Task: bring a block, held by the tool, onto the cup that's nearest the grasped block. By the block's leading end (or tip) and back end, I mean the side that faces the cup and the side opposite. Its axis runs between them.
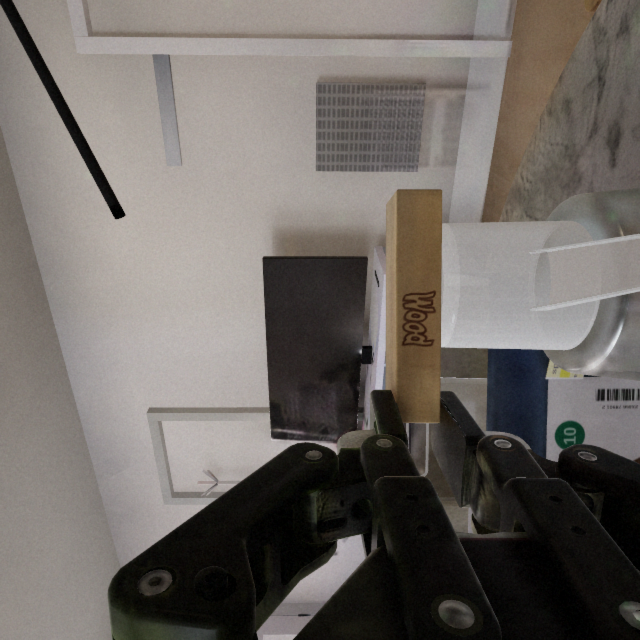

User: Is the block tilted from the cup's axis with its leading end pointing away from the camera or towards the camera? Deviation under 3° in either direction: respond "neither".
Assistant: neither

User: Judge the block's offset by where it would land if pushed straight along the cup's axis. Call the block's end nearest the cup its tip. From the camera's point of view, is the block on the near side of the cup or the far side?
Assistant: The near side.

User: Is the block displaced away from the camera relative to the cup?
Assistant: No

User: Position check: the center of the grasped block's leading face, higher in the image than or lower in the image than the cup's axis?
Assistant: Lower

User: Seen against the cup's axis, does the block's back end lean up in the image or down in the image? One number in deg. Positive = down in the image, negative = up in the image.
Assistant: 0

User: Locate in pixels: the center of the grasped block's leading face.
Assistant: (432, 306)

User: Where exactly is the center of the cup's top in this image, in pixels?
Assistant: (430, 285)

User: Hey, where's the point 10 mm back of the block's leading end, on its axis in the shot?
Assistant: (403, 306)

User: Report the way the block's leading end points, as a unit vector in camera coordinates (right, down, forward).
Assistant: [1.00, -0.01, 0.00]

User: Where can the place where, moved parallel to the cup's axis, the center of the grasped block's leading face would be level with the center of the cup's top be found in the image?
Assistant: (436, 306)

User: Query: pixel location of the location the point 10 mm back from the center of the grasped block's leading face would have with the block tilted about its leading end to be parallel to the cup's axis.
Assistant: (403, 306)

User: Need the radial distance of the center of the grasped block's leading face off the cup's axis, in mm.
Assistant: 12.1
